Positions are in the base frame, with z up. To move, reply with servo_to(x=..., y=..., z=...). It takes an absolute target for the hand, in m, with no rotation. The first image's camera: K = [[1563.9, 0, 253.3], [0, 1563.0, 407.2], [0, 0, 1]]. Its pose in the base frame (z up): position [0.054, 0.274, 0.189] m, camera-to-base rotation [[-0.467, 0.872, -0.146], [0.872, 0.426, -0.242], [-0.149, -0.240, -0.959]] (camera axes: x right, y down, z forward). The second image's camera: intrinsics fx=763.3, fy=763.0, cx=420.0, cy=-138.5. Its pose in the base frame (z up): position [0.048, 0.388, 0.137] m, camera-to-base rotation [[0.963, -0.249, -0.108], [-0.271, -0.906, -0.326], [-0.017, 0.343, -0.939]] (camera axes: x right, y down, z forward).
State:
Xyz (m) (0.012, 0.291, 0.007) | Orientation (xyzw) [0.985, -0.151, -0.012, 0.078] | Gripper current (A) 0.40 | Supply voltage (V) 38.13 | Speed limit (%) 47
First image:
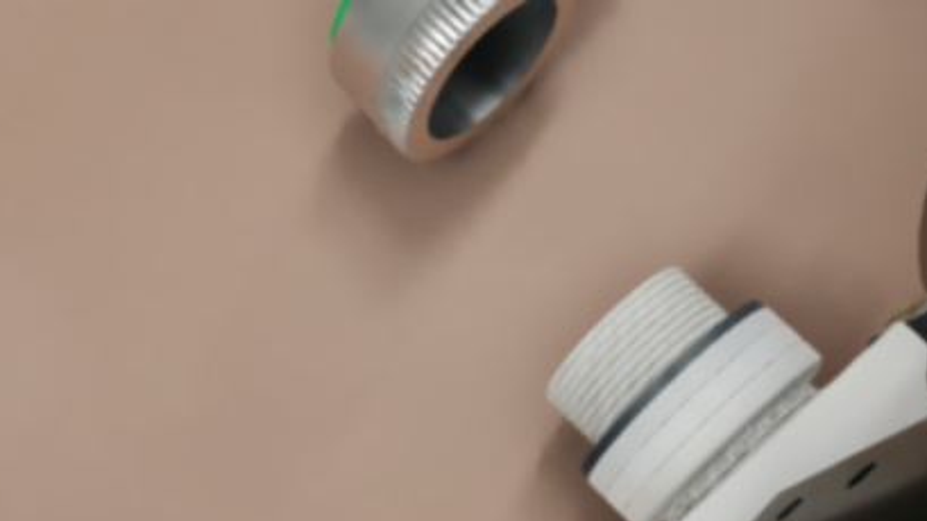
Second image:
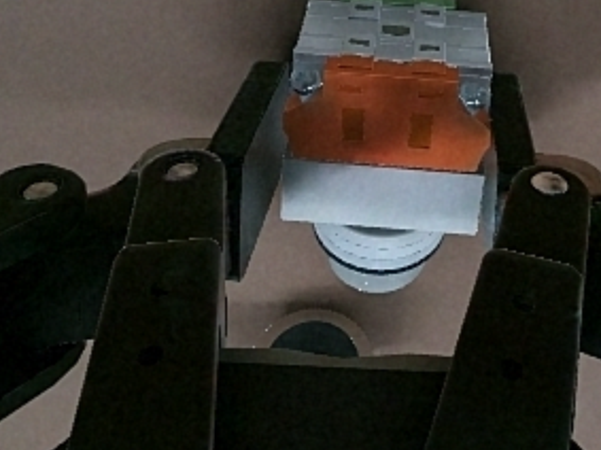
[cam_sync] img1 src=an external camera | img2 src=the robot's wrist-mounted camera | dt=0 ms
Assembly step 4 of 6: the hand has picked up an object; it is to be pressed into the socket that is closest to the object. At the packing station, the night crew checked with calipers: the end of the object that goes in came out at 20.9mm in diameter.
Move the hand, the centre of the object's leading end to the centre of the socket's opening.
servo_to(x=-0.011, y=0.265, z=0.009)
